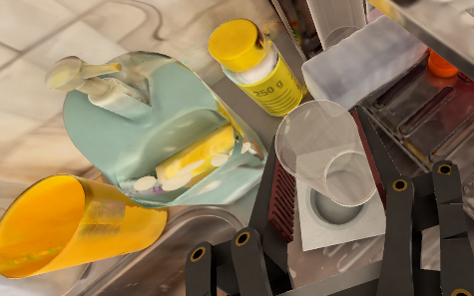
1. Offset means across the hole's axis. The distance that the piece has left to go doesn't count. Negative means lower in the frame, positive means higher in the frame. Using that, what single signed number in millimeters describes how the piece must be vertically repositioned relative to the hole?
-15 mm
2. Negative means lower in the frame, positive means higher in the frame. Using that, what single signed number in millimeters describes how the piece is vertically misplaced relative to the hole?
+15 mm
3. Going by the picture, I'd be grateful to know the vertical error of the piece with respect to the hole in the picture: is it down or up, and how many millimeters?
Up, 15 mm
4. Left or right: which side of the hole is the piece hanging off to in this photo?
right
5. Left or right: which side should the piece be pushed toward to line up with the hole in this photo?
left
